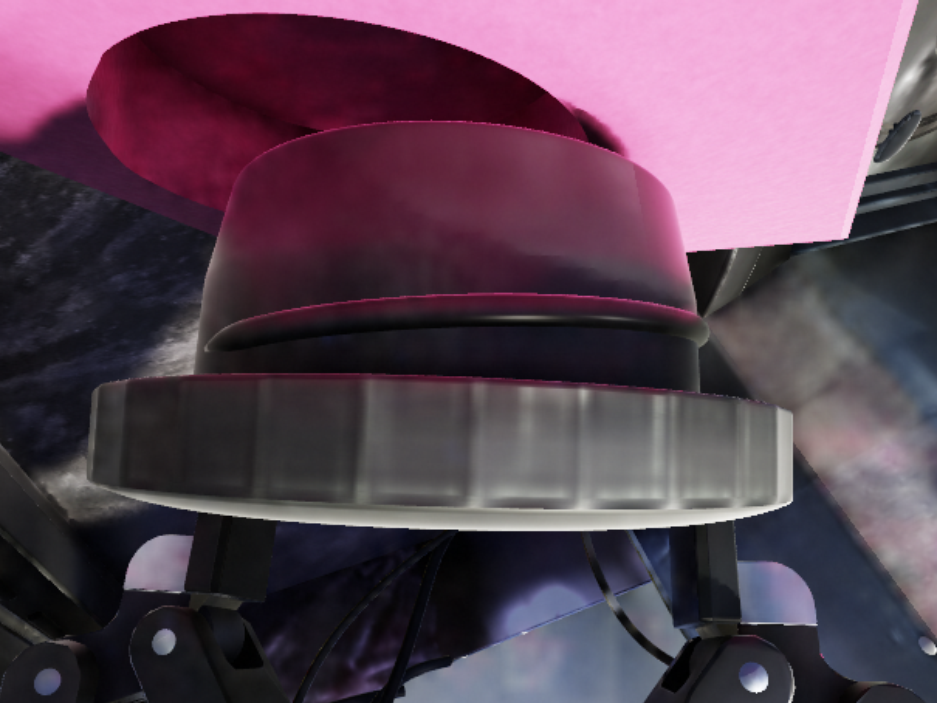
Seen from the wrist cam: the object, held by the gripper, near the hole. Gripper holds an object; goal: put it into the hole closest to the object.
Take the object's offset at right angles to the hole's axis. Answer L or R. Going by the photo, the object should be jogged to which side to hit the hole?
L
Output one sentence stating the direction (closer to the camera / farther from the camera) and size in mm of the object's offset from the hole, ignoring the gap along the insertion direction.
The object is 3.2 mm closer to the camera.
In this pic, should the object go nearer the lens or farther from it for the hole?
Farther
